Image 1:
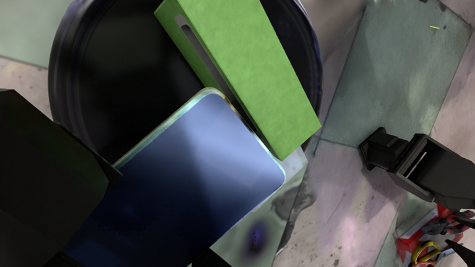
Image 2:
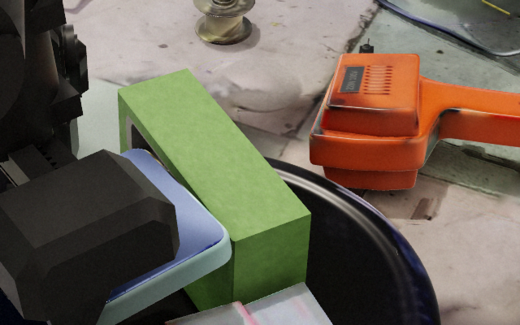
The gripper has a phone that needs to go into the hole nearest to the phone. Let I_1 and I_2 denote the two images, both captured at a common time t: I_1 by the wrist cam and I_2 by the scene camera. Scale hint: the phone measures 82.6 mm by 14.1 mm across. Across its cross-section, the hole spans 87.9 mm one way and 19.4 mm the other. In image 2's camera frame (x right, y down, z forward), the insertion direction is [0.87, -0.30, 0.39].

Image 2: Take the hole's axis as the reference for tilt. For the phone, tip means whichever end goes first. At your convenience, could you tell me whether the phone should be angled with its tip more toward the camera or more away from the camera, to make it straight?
Away
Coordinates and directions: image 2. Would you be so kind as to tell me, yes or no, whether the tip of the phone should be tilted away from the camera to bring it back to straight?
Yes
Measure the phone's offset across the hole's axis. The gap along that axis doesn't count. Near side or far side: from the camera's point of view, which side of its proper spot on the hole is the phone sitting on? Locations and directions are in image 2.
Near side
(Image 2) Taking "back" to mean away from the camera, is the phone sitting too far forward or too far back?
too far forward
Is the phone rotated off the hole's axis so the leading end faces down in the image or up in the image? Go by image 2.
Up
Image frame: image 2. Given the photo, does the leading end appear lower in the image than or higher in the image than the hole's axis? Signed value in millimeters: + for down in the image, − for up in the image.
7
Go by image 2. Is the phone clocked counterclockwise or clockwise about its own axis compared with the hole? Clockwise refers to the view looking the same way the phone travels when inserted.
Counterclockwise
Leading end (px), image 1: [254, 132]
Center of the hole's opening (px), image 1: [224, 87]
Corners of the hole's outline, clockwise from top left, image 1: [179, 26], [187, 23], [263, 139], [250, 132]
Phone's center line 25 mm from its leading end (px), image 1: [223, 158]
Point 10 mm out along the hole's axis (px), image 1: [212, 96]
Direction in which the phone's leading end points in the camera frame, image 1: [0.76, -0.65, 0.01]
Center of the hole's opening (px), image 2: [170, 188]
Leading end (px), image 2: [188, 197]
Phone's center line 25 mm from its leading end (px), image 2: [141, 222]
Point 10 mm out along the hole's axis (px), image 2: [151, 194]
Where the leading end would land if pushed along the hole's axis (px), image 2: [199, 194]
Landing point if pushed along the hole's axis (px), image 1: [260, 127]
